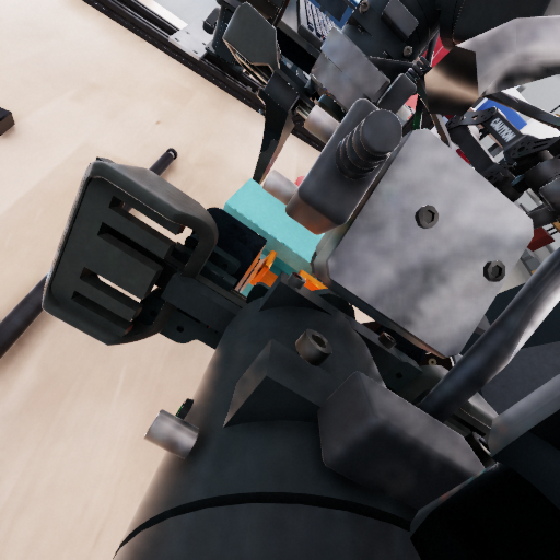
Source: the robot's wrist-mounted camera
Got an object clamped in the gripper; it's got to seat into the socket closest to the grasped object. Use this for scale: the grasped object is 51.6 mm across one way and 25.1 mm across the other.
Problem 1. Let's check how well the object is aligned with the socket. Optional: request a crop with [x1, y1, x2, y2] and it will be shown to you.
[230, 160, 420, 350]
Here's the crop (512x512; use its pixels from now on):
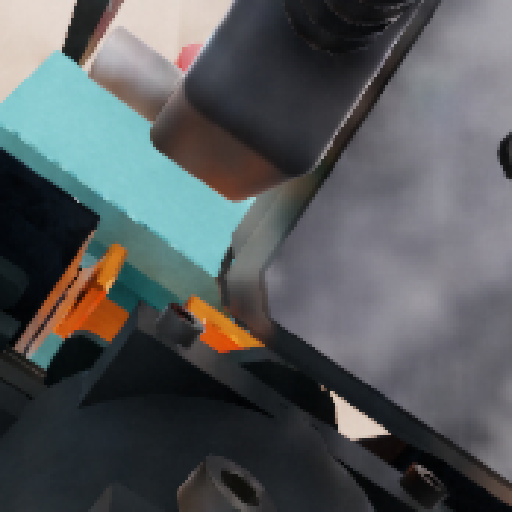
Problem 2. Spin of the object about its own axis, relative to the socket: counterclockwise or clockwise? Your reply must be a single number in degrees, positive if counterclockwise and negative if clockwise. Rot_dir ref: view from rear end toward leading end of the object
0
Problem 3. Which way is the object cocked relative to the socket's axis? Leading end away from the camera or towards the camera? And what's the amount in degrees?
0°
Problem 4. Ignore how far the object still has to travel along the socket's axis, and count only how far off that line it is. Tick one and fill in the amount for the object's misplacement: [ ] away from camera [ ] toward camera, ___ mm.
Toward camera, 8 mm
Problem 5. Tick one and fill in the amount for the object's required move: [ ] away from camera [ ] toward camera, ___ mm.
Away from camera, 8 mm
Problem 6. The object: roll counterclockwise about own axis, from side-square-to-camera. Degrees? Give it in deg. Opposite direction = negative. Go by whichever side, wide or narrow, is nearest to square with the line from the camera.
-16
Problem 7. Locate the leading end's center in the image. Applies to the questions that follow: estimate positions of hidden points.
[170, 317]
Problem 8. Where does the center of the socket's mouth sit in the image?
[148, 319]
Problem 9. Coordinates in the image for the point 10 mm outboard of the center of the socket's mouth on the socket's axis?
[137, 342]
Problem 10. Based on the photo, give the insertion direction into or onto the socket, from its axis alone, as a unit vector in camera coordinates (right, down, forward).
[0.32, -0.67, 0.67]
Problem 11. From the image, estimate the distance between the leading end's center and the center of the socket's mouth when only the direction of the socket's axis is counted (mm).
3 mm
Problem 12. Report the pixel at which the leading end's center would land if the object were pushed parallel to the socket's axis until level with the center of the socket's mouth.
[173, 310]
